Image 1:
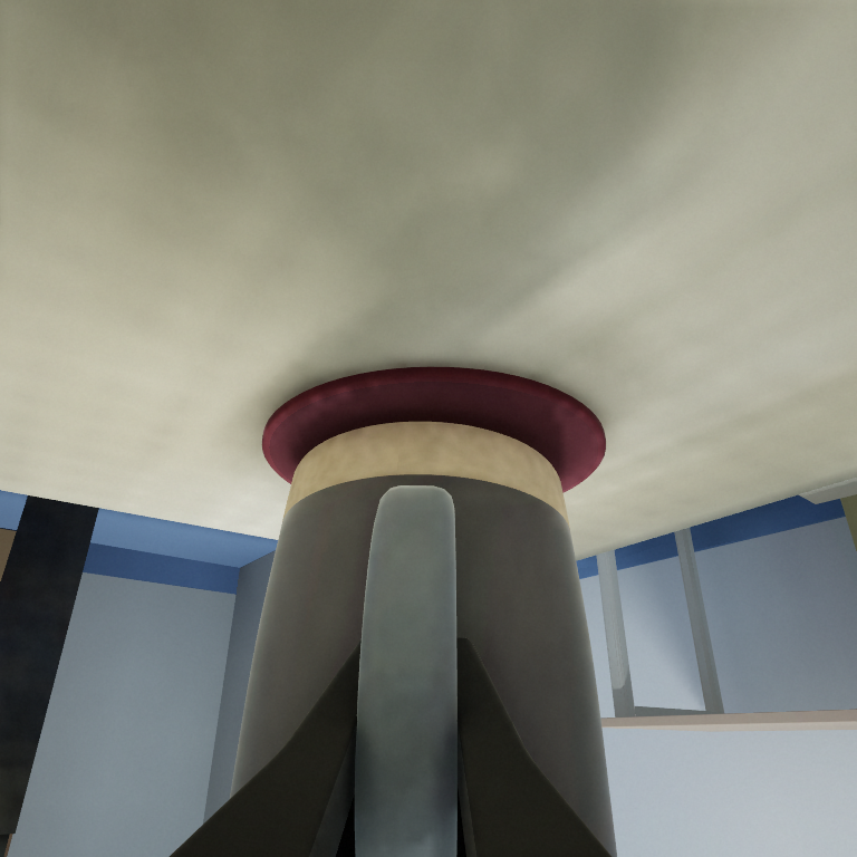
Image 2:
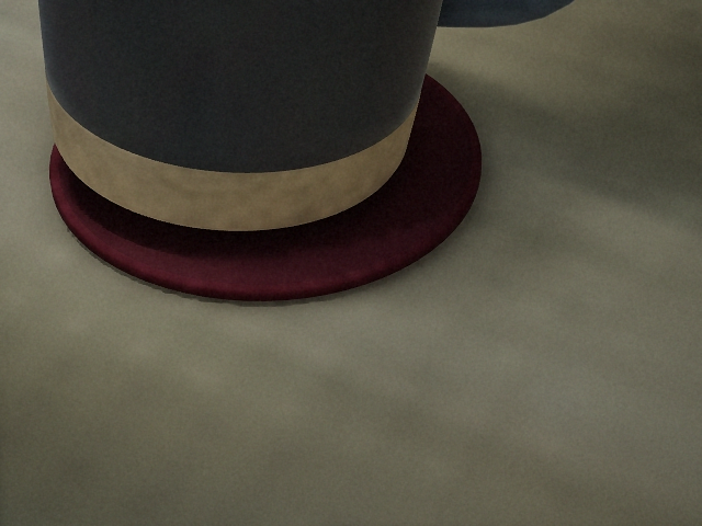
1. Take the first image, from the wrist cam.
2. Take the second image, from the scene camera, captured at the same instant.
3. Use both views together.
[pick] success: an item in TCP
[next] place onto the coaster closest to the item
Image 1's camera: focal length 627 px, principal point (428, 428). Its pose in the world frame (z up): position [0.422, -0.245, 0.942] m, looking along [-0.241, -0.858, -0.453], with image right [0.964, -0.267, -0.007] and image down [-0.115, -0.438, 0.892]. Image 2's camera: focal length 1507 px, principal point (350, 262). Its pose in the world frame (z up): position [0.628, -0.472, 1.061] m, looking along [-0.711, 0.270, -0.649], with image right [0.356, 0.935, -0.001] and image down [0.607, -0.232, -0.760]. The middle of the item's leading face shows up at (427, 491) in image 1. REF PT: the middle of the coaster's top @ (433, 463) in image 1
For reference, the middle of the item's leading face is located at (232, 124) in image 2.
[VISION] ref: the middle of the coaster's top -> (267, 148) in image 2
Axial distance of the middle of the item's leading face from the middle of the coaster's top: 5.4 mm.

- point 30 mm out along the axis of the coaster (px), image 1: (433, 572)
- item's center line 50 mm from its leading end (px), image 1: (423, 680)
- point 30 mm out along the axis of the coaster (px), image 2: (262, 25)
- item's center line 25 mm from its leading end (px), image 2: (237, 21)
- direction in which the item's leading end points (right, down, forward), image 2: [-0.09, 0.77, 0.63]
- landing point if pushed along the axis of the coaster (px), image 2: (233, 145)
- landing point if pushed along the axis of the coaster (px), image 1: (427, 473)
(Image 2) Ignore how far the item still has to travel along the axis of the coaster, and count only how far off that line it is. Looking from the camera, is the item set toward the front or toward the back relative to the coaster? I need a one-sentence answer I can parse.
It is set toward the back.
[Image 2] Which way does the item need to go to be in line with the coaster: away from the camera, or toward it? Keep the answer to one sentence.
It needs to go toward the camera.
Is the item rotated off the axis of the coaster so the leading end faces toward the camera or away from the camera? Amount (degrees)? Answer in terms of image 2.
toward, 1 degree
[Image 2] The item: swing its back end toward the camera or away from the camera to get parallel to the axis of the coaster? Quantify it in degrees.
toward, 1 degree
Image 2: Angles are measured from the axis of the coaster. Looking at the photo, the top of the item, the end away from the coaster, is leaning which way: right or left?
right
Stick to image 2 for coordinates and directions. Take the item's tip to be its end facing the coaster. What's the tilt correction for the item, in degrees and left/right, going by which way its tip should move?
5° right
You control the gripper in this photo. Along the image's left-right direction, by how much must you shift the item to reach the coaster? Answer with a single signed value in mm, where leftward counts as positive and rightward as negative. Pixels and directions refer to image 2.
-7.2 mm
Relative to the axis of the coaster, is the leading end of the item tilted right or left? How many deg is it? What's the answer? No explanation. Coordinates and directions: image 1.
right, 1 degree
